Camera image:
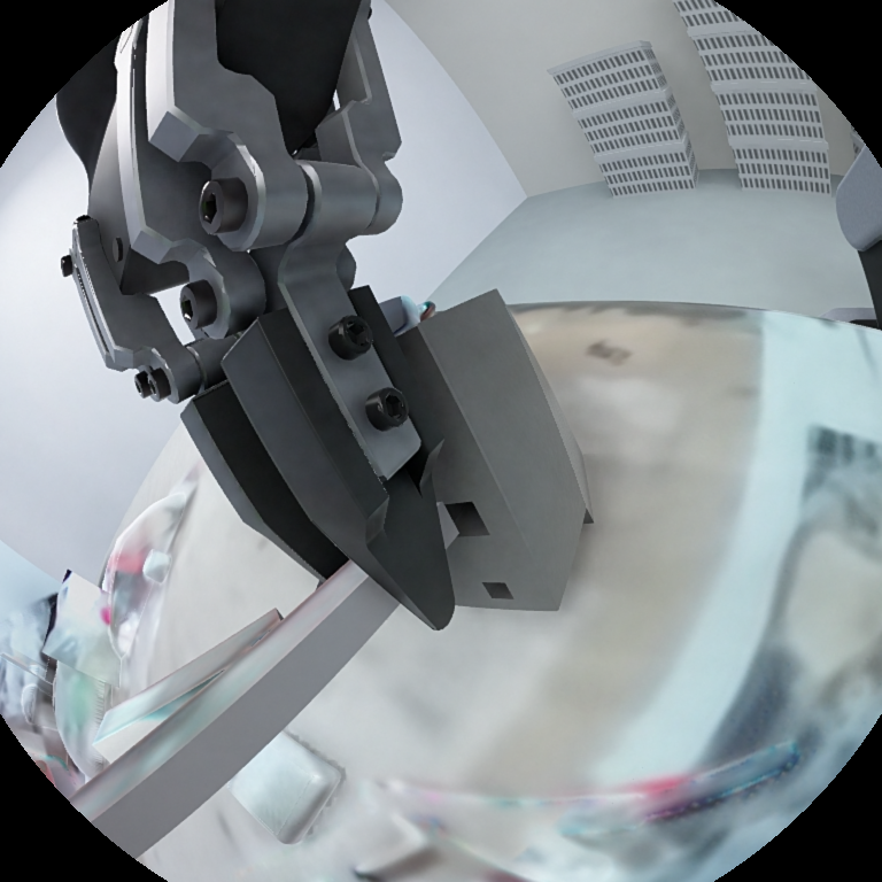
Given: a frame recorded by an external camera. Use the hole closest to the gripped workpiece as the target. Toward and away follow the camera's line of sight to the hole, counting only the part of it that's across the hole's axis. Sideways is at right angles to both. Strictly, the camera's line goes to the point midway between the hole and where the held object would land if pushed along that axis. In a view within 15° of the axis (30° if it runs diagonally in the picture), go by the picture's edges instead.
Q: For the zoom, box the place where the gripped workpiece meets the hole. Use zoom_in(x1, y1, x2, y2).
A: zoom_in(280, 380, 540, 640)
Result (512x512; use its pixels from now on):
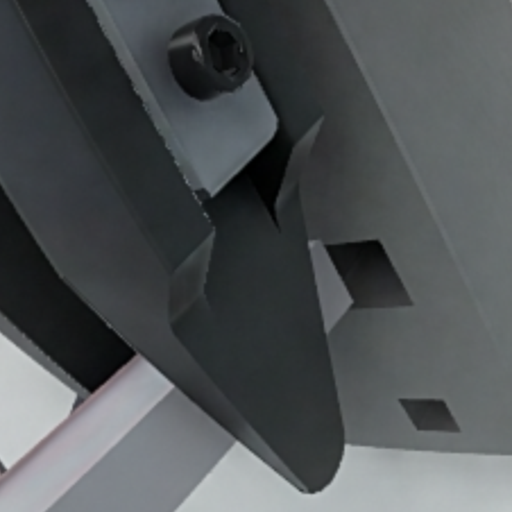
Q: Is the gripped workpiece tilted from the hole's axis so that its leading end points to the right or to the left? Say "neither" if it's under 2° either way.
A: right
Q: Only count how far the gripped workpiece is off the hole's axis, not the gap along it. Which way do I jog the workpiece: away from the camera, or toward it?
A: away
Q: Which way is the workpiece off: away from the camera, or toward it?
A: toward
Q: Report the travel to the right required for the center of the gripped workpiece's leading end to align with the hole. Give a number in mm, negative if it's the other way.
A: 4.7
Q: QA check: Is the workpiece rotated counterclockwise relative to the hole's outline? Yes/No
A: Yes
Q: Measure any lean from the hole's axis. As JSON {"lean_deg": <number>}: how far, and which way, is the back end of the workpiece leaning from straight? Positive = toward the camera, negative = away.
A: {"lean_deg": 6}
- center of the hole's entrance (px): [349, 277]
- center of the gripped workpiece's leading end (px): [299, 277]
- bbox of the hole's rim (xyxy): [286, 238, 414, 310]
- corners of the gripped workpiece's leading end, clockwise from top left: [247, 254], [320, 238], [354, 300], [279, 311]
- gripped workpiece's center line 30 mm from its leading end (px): [119, 464]
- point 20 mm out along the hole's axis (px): [262, 408]
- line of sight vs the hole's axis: 51°
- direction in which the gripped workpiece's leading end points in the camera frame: [0.48, -0.39, 0.79]
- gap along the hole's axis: 4.8 mm
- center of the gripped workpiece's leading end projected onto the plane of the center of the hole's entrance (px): [318, 249]
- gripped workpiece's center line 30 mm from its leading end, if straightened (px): [138, 492]
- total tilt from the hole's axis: 8°
